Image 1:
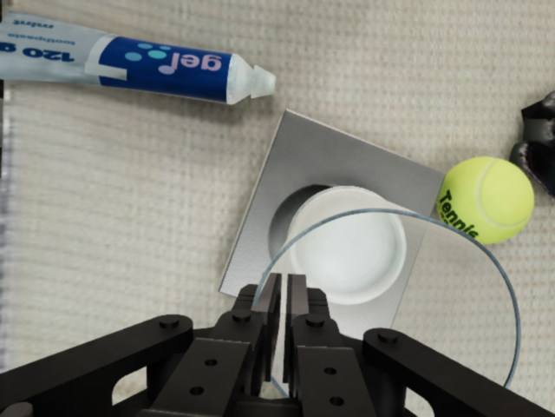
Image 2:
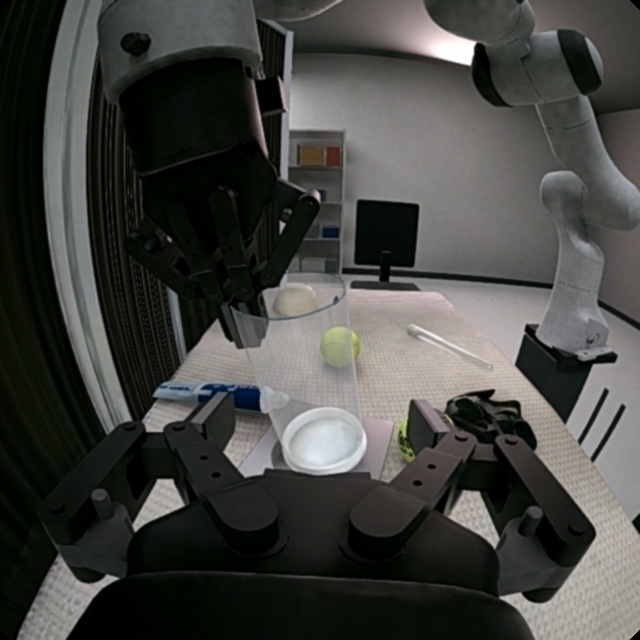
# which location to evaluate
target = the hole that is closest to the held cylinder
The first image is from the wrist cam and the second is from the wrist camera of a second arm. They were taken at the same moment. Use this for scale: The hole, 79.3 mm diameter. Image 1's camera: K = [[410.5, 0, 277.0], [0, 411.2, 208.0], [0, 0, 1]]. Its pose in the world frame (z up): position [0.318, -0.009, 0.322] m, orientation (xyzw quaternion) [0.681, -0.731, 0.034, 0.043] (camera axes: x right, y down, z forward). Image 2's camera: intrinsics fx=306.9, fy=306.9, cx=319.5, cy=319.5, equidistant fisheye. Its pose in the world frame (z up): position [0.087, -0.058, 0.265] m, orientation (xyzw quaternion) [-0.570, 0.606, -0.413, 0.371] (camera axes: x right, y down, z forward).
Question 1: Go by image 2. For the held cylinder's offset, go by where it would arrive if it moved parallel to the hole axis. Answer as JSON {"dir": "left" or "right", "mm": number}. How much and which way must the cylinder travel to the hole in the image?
{"dir": "left", "mm": 10.5}

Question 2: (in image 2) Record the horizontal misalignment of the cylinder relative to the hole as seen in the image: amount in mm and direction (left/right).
10.5 mm right

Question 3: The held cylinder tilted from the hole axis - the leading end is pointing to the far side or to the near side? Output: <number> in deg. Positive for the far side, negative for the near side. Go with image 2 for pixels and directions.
6.0

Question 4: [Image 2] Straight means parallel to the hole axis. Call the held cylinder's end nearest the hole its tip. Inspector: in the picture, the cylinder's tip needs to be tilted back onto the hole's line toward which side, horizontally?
Left

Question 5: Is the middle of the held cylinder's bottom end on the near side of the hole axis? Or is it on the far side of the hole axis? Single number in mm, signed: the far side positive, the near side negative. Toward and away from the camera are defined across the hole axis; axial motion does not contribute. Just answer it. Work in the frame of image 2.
-1.2

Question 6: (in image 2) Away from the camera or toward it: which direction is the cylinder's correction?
Away from the camera.
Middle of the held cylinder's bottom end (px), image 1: (345, 244)
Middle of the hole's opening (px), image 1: (324, 240)
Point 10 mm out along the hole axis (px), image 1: (327, 241)
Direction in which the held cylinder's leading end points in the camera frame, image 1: [0.07, -0.11, 0.99]
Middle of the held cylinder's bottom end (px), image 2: (324, 444)
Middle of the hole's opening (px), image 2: (312, 454)
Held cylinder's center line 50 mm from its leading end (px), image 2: (315, 407)
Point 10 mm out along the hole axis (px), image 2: (312, 447)
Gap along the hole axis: 16.0 mm
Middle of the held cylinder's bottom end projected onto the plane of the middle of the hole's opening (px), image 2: (323, 456)
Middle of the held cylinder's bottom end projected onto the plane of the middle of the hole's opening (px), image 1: (339, 242)
